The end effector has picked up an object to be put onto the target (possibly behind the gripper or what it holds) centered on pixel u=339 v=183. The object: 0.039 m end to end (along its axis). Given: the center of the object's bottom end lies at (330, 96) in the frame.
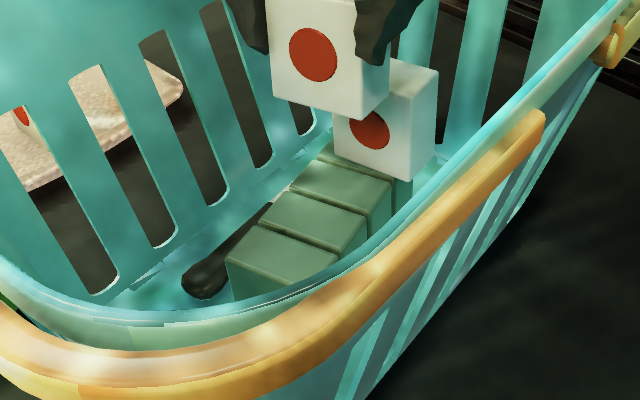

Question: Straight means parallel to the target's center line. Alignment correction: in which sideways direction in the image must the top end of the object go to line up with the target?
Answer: Left

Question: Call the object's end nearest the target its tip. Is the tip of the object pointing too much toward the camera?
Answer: Yes

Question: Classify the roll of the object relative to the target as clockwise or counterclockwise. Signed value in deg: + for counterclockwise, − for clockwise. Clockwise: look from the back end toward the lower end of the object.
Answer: -1

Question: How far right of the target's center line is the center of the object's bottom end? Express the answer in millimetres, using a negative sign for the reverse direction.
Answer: -1.2

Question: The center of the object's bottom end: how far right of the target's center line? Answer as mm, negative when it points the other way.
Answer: -1.2

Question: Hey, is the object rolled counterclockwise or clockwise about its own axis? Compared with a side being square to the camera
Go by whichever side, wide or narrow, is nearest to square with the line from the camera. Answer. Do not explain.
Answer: clockwise

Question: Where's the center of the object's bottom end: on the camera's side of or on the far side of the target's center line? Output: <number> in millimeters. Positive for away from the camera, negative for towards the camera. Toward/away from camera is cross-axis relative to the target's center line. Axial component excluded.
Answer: -1.7

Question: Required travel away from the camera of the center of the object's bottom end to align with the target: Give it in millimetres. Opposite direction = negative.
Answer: +1.7

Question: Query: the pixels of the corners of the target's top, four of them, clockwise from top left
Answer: (312, 157), (392, 181), (369, 213), (286, 185)

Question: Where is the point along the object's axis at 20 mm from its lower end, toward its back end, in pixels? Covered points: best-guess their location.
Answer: (329, 41)

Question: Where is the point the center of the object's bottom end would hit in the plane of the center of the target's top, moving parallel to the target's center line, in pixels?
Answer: (336, 186)
